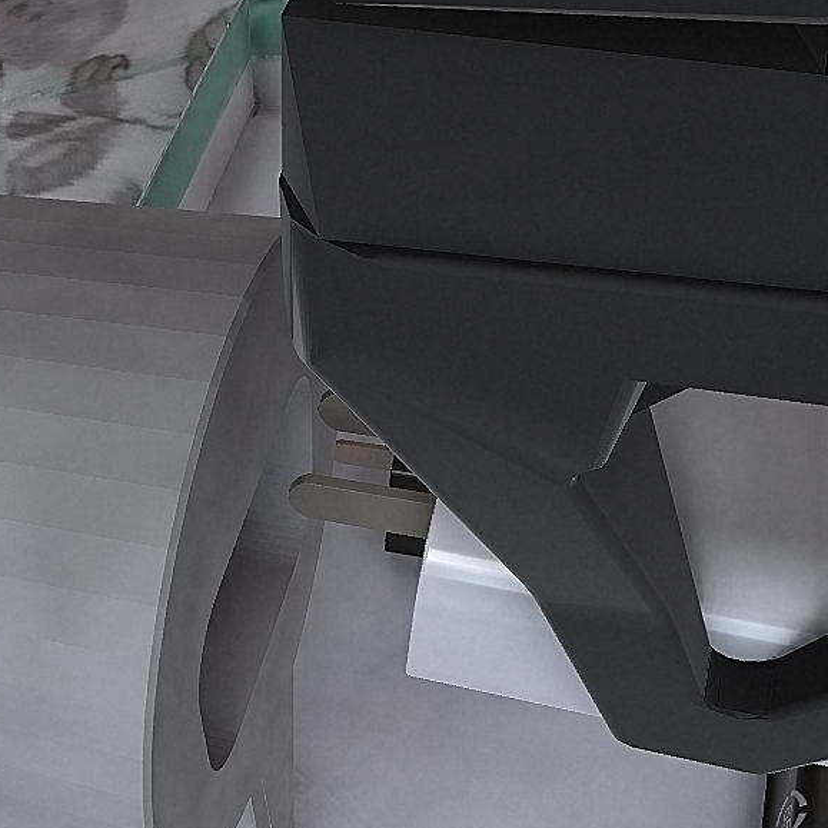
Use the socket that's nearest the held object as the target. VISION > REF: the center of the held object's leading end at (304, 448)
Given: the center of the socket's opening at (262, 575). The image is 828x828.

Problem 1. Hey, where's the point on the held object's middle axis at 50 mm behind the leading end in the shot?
(797, 527)
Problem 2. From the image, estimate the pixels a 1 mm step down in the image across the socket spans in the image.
8.4
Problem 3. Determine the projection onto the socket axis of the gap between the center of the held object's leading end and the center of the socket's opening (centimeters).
0.28 cm
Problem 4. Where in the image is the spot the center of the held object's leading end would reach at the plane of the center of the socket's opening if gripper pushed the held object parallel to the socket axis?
(279, 444)
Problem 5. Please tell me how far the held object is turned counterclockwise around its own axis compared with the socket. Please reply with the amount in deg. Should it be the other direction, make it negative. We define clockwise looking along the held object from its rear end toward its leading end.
+2
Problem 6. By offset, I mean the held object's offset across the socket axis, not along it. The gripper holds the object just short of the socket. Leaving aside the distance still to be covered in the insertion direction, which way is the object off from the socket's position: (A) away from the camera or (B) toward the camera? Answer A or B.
B
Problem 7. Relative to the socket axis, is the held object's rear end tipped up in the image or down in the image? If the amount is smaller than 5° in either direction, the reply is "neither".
neither
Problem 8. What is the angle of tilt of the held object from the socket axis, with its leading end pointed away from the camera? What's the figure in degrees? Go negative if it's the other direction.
-1
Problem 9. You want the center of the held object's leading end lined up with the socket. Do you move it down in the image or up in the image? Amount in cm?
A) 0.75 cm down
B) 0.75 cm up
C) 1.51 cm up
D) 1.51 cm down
D
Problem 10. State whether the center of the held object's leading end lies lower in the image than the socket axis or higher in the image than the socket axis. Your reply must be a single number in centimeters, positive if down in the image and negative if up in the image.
-1.51
